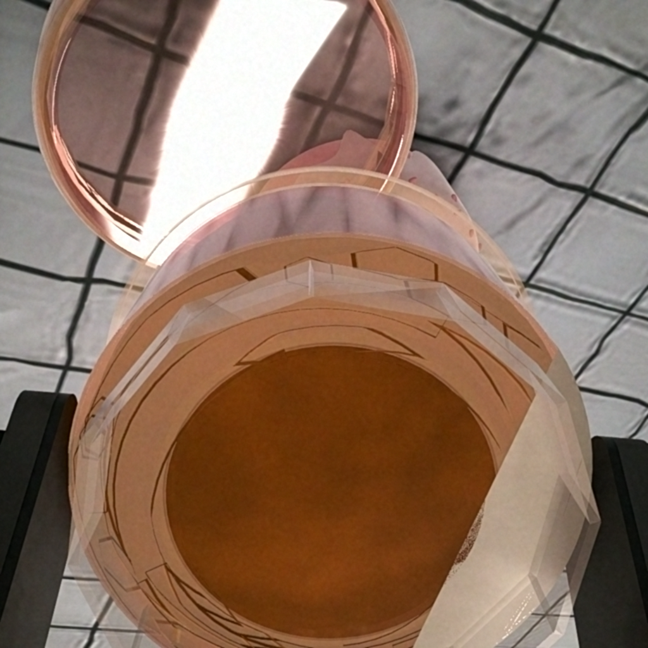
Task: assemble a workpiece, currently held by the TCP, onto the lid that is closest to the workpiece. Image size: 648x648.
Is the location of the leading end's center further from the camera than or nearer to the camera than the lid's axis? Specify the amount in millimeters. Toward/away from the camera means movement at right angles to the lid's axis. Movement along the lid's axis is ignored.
further, 41 mm
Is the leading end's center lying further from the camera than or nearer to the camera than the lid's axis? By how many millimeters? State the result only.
further, 41 mm
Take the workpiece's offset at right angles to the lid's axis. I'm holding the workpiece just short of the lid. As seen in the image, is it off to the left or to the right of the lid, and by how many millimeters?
To the right, 4 mm
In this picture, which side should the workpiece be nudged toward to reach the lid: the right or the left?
It should be nudged toward the left.
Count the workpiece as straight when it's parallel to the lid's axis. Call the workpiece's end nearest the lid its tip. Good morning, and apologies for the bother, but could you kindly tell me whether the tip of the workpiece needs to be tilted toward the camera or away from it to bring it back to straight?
Toward
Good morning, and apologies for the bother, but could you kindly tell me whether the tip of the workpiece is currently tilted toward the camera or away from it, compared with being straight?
Away
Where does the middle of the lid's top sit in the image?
(235, 130)
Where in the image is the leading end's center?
(324, 375)
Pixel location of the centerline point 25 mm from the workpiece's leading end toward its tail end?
(327, 429)
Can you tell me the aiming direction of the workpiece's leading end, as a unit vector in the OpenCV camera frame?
[-0.02, -0.30, 0.95]
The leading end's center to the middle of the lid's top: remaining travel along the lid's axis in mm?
30 mm
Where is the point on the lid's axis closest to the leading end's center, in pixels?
(255, 210)
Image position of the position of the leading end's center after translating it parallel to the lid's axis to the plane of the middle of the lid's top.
(298, 286)
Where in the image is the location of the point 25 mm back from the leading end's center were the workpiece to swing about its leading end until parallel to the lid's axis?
(351, 471)
